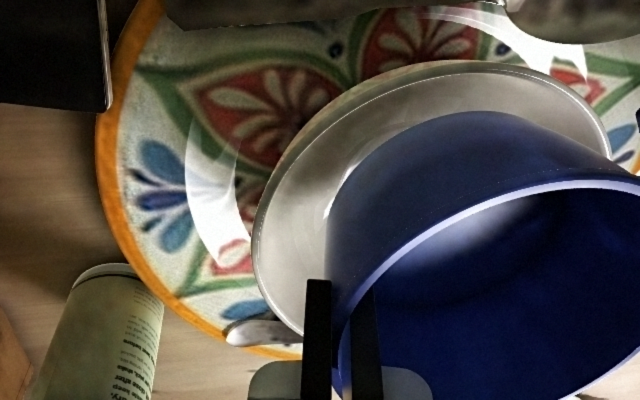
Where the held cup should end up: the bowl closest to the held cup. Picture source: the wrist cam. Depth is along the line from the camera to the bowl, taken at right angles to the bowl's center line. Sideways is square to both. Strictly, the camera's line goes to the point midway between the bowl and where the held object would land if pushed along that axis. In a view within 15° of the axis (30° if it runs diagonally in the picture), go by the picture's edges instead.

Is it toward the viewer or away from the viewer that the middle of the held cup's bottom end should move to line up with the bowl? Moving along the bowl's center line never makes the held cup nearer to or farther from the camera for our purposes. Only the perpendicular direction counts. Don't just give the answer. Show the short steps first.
Leading end at (446, 223), bowl at (433, 242)
Gap along the axis ≈ 2.7 mm
Pushed straight in, it lands at (444, 218)
Its miss has a component of 16.0 px toward the viewer
Scale that way ≈ 1.83 px/mm
Offset = 16.0 / 1.83 = 8.7 mm
So: away
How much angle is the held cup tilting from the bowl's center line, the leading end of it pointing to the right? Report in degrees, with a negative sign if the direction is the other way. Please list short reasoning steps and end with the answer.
Leading end at (446, 223)
50 mm back along its center line: (509, 331)
If it were straight, that would be at (511, 329)
The difference has a component of 3.4 px to the left
At about 3.53 px/mm, that's 3.4 / 3.53 = 1.0 mm
Its tail end leans asin(1.0 / 50) = 1° that way, so its leading end points to the right
So: +1
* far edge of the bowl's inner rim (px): (485, 328)
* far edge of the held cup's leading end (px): (483, 289)
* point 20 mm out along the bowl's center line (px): (452, 278)
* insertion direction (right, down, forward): [-0.16, -0.57, 0.80]
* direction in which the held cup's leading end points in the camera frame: [-0.14, -0.59, 0.80]
